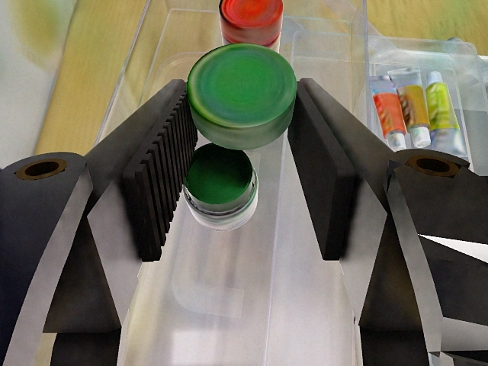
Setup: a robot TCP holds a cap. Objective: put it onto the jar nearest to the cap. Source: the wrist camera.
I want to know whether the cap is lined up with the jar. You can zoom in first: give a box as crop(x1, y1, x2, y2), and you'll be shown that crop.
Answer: crop(160, 60, 360, 260)
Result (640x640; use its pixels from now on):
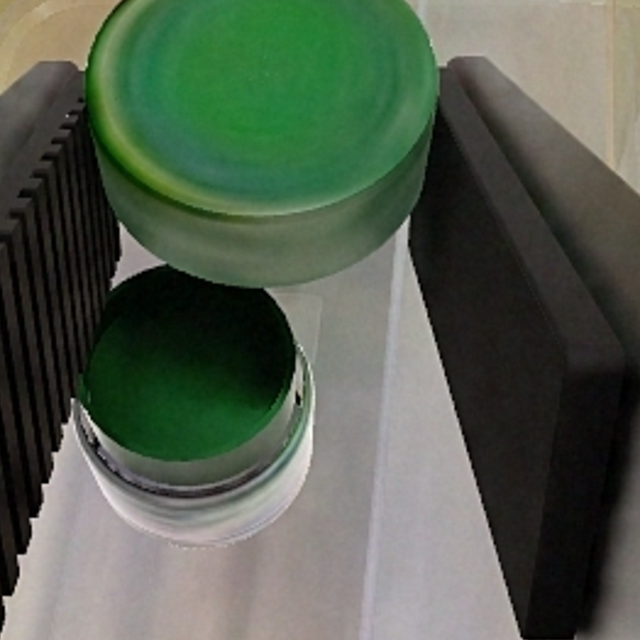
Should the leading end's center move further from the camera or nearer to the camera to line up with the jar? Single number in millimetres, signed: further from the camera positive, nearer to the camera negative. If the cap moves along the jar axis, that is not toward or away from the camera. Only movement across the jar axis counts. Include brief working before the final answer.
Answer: Leading end at (263, 149), jar at (184, 357)
Gap along the axis ≈ 29.4 mm
Pushed straight on, it lands at (269, 293)
Its miss has a component of 53.8 px further from the camera
Scale that way ≈ 6.92 px/mm
Offset = 53.8 / 6.92 = 7.8 mm
So: -7.8
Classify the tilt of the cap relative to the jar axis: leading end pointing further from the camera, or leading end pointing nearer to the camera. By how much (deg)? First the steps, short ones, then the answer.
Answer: If it were straight, the cap would be seen about 38° from end-on
It's seen about 39° from end-on
Its top leans 39 - 38 = 1° further from the camera, so its leading end points nearer to the camera
So: 1° nearer
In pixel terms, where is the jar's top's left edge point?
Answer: (72, 370)
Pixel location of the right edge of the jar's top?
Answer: (295, 344)
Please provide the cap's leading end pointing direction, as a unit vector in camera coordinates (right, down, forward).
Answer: [0.02, 0.43, 0.90]
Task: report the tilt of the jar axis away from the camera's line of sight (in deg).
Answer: 27
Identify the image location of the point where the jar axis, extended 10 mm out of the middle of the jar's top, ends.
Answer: (176, 319)
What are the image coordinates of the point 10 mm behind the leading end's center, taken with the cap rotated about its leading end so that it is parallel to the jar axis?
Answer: (260, 82)
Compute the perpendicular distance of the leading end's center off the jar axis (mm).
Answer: 14.1
